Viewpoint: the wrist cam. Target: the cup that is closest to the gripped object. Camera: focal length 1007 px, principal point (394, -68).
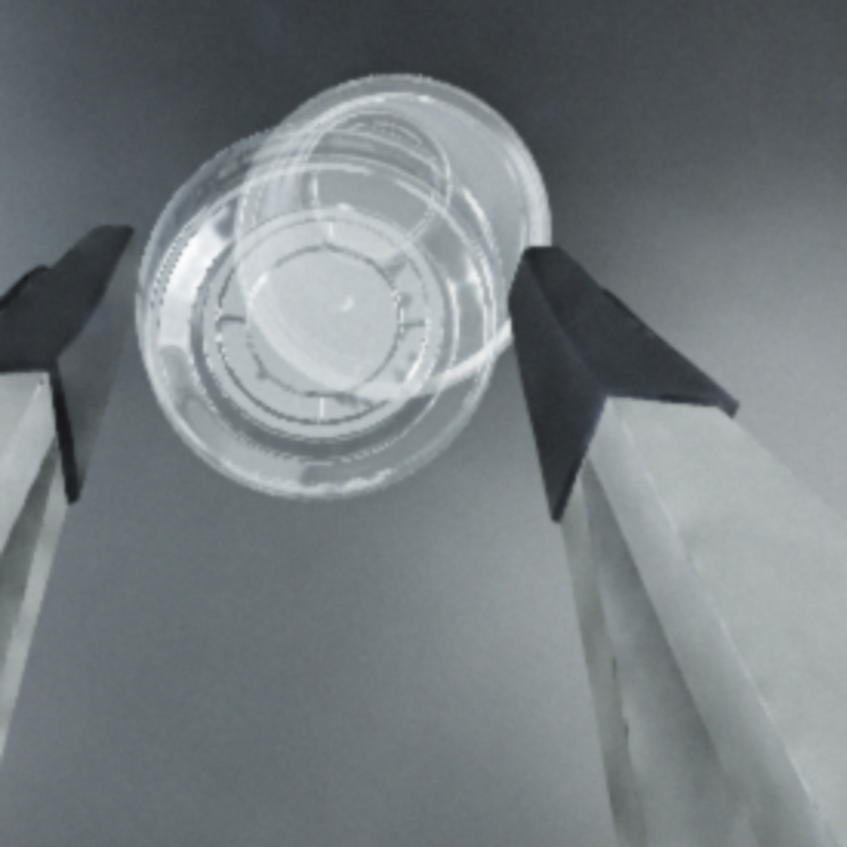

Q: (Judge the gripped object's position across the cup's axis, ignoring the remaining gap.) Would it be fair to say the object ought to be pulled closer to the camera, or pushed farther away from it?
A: pulled

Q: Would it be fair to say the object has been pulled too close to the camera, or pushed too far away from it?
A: pushed

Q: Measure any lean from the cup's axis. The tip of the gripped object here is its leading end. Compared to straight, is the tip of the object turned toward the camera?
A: Yes

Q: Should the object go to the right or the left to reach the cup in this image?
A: The right

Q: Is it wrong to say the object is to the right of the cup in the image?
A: Yes
